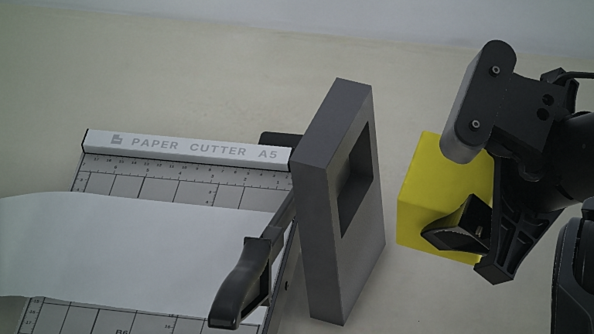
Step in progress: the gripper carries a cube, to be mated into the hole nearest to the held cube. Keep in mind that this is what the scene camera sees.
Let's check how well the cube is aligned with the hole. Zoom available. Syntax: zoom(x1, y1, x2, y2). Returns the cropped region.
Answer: zoom(260, 60, 490, 290)
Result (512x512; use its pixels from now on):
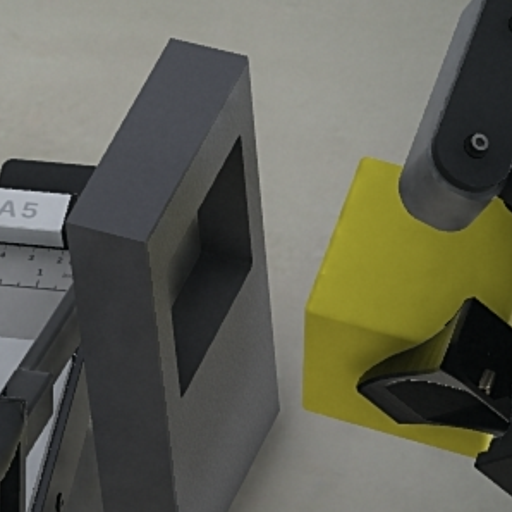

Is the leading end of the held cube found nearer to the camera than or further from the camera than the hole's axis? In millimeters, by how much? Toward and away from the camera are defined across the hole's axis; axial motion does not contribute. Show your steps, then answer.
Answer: Leading end at [330, 282], hole at [210, 266]
Gap along the axis ≈ 40.9 mm
Pushed straight in, it lands at [210, 252]
Its miss has a component of 3.8 px nearer to the camera
Scale that way ≈ 0.96 px/mm
Offset = 3.8 / 0.96 = 4.0 mm
Answer: Nearer, 4.0 mm

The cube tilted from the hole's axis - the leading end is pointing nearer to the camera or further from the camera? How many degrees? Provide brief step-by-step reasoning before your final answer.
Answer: If it were straight, the cube would be seen about 74° from end-on
It's seen about 82° from end-on
Its rear end leans 82 - 74 = 8° further from the camera, so its leading end points nearer to the camera
Answer: Nearer, 8 degrees

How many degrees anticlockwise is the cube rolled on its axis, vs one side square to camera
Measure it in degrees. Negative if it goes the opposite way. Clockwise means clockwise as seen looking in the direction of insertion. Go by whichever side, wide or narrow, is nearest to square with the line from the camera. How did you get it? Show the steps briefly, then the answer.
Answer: Across its leading end, its midline runs from [301, 360] to [358, 206]
Square to the camera, that would run from [304, 375] to [356, 190]
So it's rolled about 32° clockwise
Answer: -32

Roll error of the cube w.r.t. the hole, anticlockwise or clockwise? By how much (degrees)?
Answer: Anticlockwise, 8 degrees

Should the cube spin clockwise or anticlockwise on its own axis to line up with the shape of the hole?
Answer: Clockwise

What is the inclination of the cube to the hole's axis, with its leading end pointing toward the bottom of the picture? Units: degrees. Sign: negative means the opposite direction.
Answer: -1

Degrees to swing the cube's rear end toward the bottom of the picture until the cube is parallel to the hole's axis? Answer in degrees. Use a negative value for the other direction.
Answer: -1
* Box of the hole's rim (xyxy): [166, 131, 253, 400]
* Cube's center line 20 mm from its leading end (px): [391, 299]
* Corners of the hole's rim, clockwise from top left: [240, 131], [253, 265], [181, 400], [166, 267]
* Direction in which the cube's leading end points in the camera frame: [-0.95, -0.26, 0.19]
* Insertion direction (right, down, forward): [-0.91, -0.23, 0.33]
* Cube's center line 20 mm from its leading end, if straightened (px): [389, 297]
